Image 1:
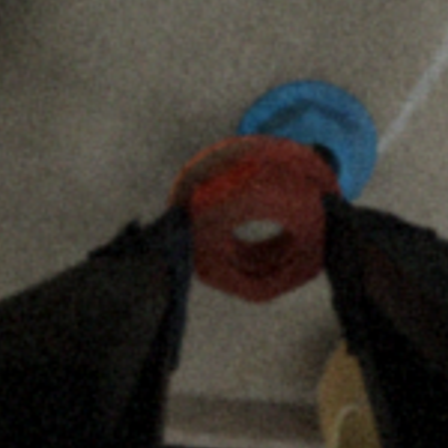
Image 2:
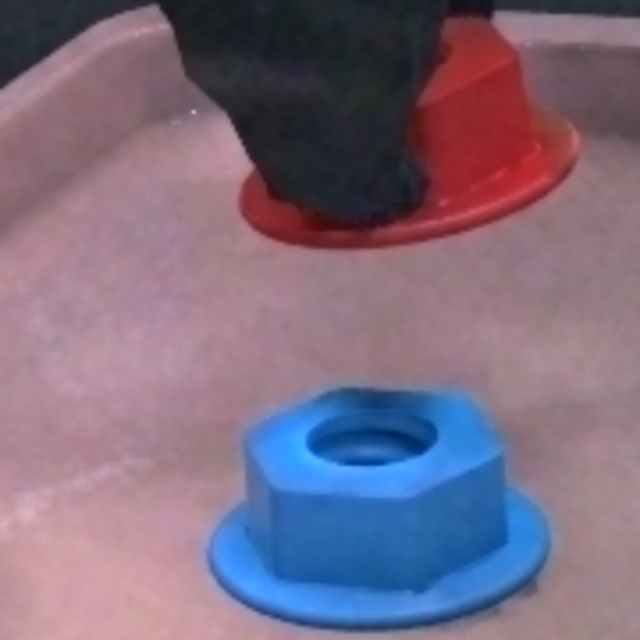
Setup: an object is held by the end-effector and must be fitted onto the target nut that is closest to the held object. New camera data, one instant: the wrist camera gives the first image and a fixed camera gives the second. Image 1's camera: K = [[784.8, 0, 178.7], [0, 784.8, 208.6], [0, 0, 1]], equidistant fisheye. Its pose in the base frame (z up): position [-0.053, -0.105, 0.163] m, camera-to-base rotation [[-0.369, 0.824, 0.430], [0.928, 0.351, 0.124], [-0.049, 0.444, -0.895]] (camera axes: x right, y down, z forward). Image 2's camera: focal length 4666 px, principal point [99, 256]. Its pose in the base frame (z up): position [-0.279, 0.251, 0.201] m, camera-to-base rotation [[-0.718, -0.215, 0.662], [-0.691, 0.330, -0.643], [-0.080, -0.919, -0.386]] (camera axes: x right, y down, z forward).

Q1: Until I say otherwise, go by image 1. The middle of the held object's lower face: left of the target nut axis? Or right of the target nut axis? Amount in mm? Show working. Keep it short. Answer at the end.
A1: Leading end at [255, 209], target nut at [311, 170]
Gap along the axis ≈ 21.8 mm
Pushed straight on, it lands at [251, 165]
Its miss has a component of 58.0 px left
Scale that way ≈ 4.52 px/mm
Offset = 58.0 / 4.52 = 12.8 mm
=> Left, 12.8 mm
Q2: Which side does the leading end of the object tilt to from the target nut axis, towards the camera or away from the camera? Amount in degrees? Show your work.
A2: If it were straight, the object would be seen about 27° from end-on
It's seen about 34° from end-on
Its rear end leans 34 - 27 = 7° away from the camera, so its leading end points towards the camera
=> Towards, 7°
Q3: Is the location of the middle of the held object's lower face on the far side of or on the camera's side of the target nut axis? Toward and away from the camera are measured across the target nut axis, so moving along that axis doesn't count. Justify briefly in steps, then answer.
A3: Image 1: leading end at [255, 209], target nut at [311, 170]
Image 2: leading end at [410, 183], target nut at [371, 436]
Let g be the gap along the axis, d the offset away from image 1's camera, and s the offset to the right in image 1
s ≈ -12.8 mm
In image 1 it looks 4.7 mm out along the axis: 0.41 g + 0.91 d + 0.08 s = 4.7
In image 2 it looks 24.9 mm out along the axis: 0.91 g + 0.06 d - 0.42 s = 24.9
Solving: g = 21.7 mm, d = -3.5 mm
=> Camera's side
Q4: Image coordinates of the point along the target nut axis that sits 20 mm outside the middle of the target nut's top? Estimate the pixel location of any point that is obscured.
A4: [321, 210]
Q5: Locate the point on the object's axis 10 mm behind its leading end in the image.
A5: [258, 239]
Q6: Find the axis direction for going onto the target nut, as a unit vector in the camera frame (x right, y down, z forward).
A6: [0.05, -0.44, 0.89]
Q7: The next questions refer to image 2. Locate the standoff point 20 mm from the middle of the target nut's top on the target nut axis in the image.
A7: [360, 251]
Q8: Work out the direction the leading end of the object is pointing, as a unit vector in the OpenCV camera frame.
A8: [0.20, 0.91, 0.36]
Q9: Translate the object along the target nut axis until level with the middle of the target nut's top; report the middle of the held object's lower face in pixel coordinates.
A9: [422, 382]
